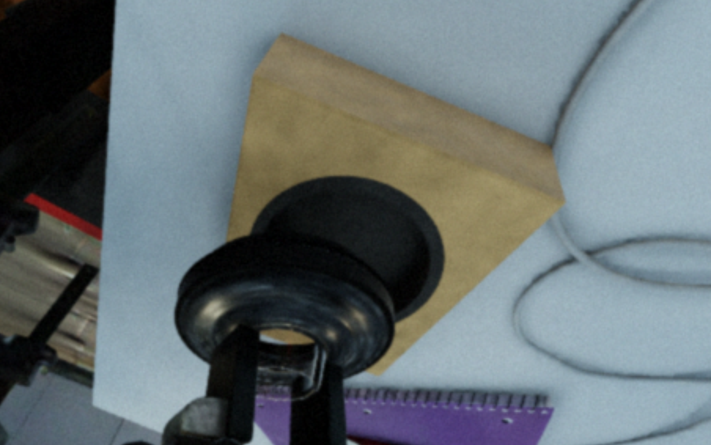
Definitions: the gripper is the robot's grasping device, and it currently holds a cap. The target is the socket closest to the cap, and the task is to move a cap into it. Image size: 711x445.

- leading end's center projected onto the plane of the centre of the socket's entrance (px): [307, 234]
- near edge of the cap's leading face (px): [298, 232]

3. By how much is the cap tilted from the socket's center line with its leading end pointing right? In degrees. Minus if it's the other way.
-10

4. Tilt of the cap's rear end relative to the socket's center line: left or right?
right

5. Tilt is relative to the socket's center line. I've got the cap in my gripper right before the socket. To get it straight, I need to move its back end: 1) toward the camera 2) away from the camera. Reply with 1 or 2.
1

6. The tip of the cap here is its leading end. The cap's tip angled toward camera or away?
toward

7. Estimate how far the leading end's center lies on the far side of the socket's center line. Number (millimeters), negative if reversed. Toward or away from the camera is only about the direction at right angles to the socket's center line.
-15.3
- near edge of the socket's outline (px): [364, 192]
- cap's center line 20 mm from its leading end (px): [281, 350]
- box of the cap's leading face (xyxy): [193, 231, 381, 352]
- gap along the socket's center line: 42.7 mm
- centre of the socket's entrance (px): [339, 270]
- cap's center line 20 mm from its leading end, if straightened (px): [271, 346]
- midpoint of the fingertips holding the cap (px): [277, 357]

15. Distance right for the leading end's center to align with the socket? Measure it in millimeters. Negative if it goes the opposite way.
18.0

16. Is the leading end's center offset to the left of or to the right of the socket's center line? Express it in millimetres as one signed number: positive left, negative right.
18.0
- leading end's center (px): [285, 305]
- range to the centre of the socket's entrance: 18.1 cm
